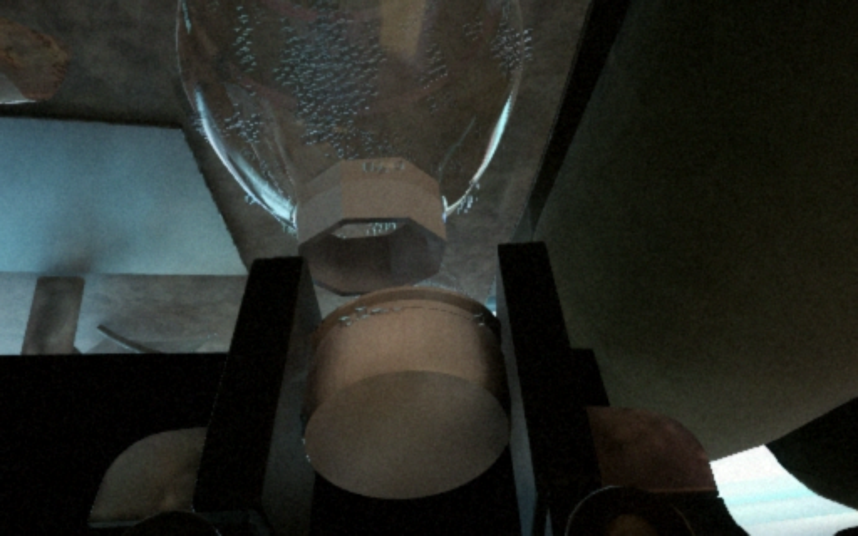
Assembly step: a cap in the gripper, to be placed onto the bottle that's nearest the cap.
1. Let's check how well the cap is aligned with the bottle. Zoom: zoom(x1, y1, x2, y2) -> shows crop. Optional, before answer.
zoom(230, 66, 700, 536)
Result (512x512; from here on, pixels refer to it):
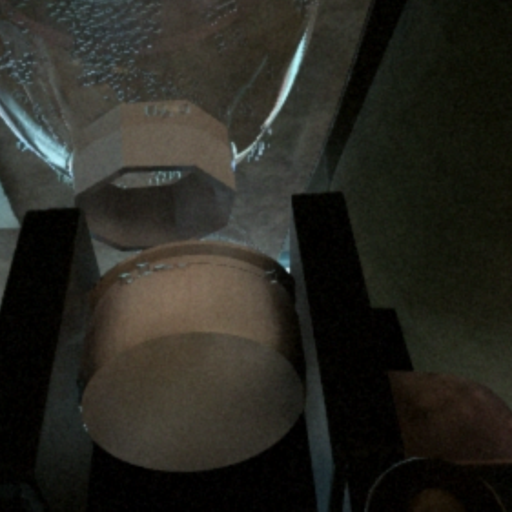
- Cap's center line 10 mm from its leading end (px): (198, 382)
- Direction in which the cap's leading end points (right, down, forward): [-0.08, -0.62, 0.78]
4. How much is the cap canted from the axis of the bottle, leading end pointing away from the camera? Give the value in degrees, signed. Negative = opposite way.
+20
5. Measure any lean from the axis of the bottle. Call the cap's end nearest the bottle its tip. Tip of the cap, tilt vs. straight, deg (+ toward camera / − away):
-20°
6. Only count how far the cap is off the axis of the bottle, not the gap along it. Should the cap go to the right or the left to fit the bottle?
It should go to the left.
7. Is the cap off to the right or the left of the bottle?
It's off to the right.
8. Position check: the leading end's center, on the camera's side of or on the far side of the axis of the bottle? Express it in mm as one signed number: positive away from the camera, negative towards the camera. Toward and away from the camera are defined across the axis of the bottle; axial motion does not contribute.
-1
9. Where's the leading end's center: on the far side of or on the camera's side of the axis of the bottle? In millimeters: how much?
Camera's side, 1 mm
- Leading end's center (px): (193, 323)
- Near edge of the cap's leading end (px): (188, 236)
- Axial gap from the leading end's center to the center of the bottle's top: 19 mm
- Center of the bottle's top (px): (154, 212)
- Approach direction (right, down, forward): [-0.12, -0.85, 0.51]
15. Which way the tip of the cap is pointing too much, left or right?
It points too much to the right.
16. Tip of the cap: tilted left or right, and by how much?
Right by 2°
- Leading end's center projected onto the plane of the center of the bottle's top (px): (180, 207)
